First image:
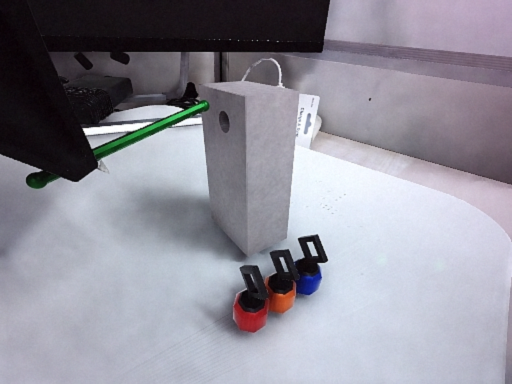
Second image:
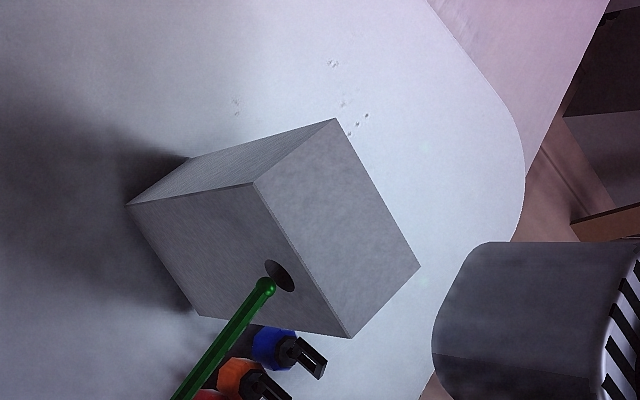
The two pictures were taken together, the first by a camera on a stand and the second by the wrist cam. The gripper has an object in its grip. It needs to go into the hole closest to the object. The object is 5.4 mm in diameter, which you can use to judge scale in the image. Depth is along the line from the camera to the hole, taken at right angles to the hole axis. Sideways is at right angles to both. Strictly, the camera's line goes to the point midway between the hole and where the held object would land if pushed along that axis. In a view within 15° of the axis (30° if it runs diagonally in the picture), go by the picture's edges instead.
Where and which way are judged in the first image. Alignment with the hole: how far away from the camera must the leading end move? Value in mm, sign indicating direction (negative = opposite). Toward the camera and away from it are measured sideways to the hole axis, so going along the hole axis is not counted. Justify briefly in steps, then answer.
The first image: leading end at (208, 104), hole at (224, 121)
The second image: leading end at (272, 278), hole at (279, 275)
Let g be the gap along the axis, d the offset away from the first image's camera, and s the offset downward in the first image
s ≈ -9.5 mm
In the first image it looks 6.2 mm out along the axis: 0.89 g + 0.45 d + 0.02 s = 6.2
In the second image it looks -0.7 mm across the axis (down is positive): -0.99 d - 0.13 s = -0.7
Solving: g = 6.2 mm, d = 2.0 mm
Answer: -2.0
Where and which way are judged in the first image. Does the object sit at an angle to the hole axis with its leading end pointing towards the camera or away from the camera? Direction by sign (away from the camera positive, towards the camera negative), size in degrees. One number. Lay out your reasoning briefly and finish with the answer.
If it were straight, the object would be seen about 66° from end-on
It's seen about 53° from end-on
Its tail end leans 66 - 53 = 13° towards the camera, so its leading end points away from the camera
Answer: 13
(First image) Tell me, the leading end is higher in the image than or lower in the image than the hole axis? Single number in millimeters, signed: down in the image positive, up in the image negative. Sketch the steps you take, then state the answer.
Leading end at (208, 104), hole at (224, 121)
Gap along the axis ≈ 6.2 mm
Pushed straight in, it lands at (219, 102)
Its miss has a component of 19.6 px up in the image
Scale that way ≈ 2.07 px/mm
Offset = 19.6 / 2.07 = 9.5 mm
Answer: -9.5
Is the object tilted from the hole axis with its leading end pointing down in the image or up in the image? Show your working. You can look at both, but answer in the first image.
Leading end at (208, 104)
50 mm back along its center line: (111, 147)
If it were straight, that would be at (92, 117)
The difference has a component of 32.6 px down in the image
At about 2.75 px/mm, that's 32.6 / 2.75 = 11.9 mm
Its tail end leans asin(11.9 / 50) = 14° that way, so its leading end points up in the image
Answer: up
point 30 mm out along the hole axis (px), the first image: (165, 131)
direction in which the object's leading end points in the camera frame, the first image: [0.62, -0.53, 0.58]
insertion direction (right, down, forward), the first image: [0.82, -0.28, 0.50]
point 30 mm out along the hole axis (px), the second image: (195, 350)
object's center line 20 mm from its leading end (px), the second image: (222, 344)
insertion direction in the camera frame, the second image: [0.66, -0.56, 0.50]
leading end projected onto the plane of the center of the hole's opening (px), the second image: (288, 263)
